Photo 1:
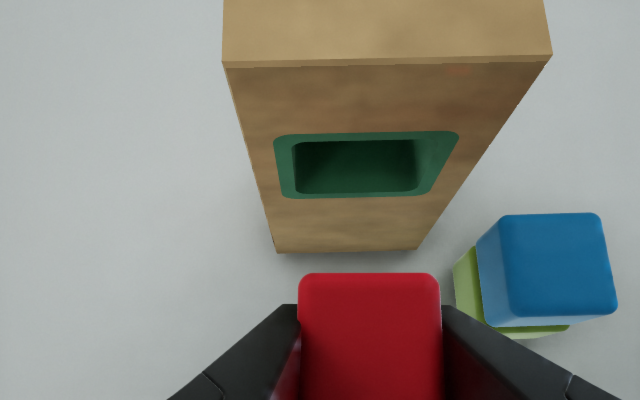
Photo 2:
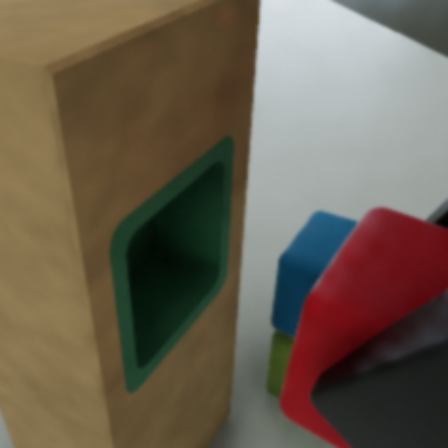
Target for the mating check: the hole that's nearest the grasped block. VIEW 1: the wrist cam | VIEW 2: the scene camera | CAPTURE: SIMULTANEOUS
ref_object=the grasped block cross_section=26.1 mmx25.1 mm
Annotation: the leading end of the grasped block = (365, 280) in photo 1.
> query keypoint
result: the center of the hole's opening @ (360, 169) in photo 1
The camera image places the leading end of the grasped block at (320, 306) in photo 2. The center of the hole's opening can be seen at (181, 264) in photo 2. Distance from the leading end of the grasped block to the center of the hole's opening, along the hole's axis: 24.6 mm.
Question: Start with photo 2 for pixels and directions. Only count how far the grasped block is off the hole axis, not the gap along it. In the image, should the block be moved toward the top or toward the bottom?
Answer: Bottom
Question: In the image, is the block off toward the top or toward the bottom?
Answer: Top
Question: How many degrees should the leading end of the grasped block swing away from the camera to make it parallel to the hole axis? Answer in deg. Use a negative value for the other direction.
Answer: +1
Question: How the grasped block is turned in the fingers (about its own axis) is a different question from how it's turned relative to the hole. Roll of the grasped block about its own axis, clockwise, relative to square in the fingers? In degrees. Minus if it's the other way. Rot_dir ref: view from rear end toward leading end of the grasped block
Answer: -2
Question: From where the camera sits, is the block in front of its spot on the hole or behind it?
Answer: in front
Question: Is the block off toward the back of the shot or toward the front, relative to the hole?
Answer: Toward the front
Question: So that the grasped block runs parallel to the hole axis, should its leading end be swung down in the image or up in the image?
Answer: Down
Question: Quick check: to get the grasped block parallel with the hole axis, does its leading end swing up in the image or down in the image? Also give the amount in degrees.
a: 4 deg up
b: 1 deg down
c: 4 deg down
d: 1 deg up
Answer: c
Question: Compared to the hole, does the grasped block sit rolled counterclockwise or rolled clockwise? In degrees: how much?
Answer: Counterclockwise, 2 deg
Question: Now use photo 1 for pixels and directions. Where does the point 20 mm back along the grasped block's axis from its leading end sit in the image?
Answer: (367, 387)
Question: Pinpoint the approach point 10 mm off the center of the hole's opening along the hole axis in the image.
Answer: (362, 213)
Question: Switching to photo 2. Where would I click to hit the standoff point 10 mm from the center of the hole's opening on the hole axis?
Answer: (232, 285)
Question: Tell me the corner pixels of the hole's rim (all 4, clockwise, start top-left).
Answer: (124, 239), (224, 154), (219, 280), (138, 375)
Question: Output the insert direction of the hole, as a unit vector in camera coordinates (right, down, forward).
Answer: [-0.82, -0.31, 0.47]
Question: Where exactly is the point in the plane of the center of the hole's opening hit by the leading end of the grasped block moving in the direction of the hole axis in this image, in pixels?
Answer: (179, 250)
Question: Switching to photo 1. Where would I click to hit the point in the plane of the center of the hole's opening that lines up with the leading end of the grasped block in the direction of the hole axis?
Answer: (359, 163)
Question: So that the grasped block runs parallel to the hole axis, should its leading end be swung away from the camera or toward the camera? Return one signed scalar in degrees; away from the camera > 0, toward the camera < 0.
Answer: +3
